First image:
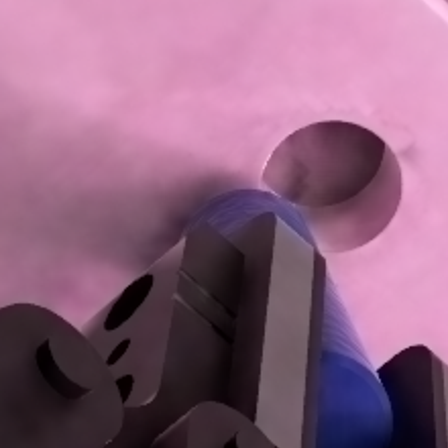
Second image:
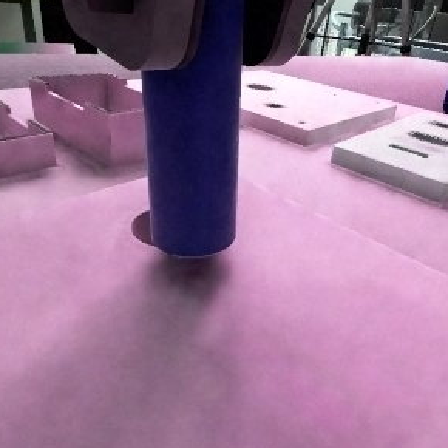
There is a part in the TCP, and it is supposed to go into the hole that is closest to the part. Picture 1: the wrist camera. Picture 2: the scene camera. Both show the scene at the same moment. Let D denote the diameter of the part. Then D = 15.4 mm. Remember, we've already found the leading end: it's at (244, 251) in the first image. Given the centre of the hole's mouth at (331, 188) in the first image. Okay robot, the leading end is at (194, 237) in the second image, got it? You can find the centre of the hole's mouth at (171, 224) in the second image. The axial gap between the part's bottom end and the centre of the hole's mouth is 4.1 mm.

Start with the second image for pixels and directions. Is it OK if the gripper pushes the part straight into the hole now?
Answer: Not yet. Tilt the part's rear end 3° to the right and 4° toward the viewer, pivoting on its leading end. Move the part 4.6 mm to the left and 10.8 mm away from the viewer. Then push it straight in.
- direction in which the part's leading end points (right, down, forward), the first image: [-0.14, -0.26, 0.96]
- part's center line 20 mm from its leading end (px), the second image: (193, 132)
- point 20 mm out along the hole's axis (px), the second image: (172, 135)
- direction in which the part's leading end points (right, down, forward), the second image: [-0.05, 0.93, 0.37]
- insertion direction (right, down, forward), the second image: [-0.10, 0.90, 0.42]
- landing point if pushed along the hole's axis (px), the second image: (193, 255)
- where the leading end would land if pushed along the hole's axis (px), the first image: (242, 237)
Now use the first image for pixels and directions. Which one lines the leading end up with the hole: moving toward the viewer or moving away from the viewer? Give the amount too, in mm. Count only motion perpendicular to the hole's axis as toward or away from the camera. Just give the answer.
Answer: 3.5 mm toward
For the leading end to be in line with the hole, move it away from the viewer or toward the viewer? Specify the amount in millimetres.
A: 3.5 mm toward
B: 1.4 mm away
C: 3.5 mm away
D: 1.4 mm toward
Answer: A
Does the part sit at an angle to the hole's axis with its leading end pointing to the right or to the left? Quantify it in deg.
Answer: 4° left
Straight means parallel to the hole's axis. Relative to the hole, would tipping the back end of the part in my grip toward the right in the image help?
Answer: No
